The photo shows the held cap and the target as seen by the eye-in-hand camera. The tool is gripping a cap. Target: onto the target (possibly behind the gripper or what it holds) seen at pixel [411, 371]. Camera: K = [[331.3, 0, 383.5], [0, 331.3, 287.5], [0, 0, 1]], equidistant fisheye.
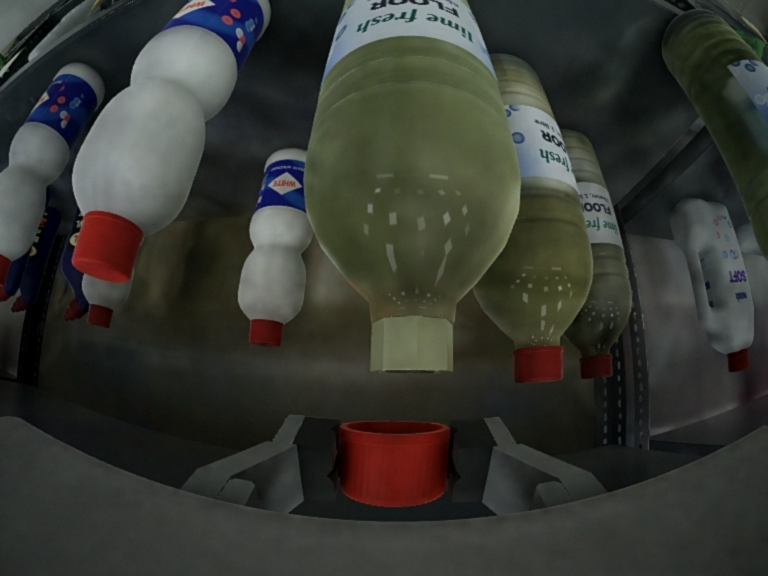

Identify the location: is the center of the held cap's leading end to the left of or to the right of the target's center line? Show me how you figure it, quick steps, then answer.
Leading end at [394, 426], target at [411, 371]
Gap along the axis ≈ 16.0 mm
Pushed straight on, it lands at [395, 369]
Its miss has a component of 15.8 px left
Scale that way ≈ 3.42 px/mm
Offset = 15.8 / 3.42 = 4.6 mm
So: left
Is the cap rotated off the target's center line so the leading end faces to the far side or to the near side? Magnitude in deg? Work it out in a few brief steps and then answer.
If it were straight, the cap would be seen about 97° from end-on
It's seen about 97° from end-on
Its rear end leans 97 - 97 = 0°
So: 0 degrees
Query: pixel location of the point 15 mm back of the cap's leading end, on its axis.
[393, 477]
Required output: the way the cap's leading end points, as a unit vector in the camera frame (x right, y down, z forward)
[0.02, -0.96, 0.29]
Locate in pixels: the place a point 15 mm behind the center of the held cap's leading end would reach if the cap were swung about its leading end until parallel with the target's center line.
[392, 478]
